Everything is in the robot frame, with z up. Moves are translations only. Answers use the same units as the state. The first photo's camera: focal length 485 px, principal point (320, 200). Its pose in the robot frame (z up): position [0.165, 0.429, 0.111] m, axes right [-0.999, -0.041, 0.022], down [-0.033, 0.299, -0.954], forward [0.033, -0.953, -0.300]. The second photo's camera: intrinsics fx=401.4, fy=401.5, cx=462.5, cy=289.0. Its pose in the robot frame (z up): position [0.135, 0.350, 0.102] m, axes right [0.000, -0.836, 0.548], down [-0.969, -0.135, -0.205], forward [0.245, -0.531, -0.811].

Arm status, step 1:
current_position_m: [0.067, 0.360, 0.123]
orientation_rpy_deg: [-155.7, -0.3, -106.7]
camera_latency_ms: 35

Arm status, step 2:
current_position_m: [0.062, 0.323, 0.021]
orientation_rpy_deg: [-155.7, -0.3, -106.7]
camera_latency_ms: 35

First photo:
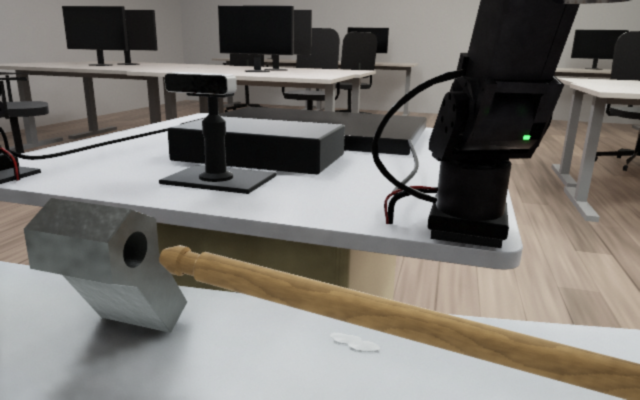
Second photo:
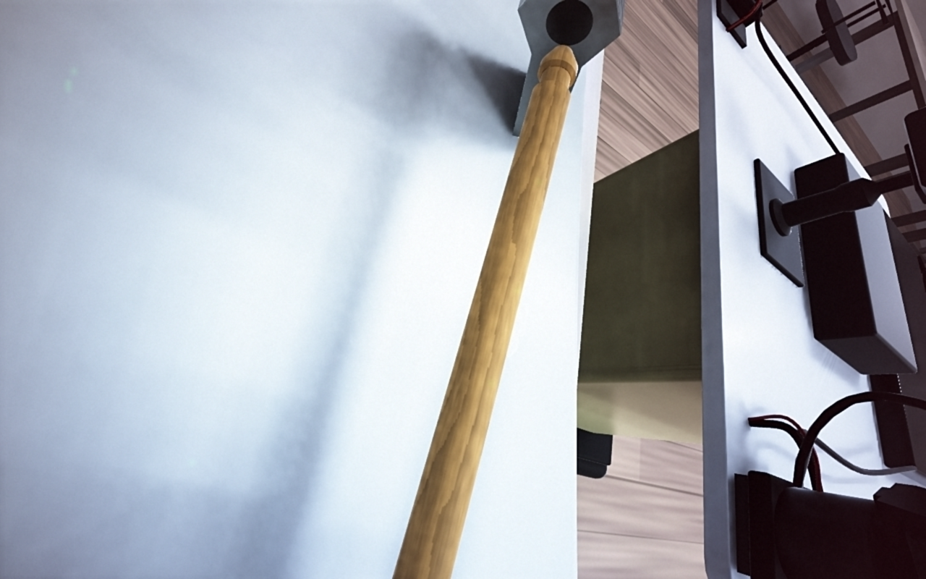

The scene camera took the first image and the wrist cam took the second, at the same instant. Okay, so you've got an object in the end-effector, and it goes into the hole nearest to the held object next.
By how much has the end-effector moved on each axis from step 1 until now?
[-0.005, -0.037, -0.102]

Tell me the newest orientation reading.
[-155.7, -0.3, -106.7]

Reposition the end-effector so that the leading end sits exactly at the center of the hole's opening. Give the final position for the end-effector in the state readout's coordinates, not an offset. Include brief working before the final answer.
Now at [0.062, 0.323, 0.021]
Move by [0.011, -0.002, 0.001]
x: 0.062 + 0.011 = 0.073
y: 0.323 - 0.002 = 0.321
z: 0.021 + 0.001 = 0.022
=> [0.073, 0.321, 0.022]

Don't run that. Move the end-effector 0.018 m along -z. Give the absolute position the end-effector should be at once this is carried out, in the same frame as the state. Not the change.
[0.062, 0.323, 0.003]
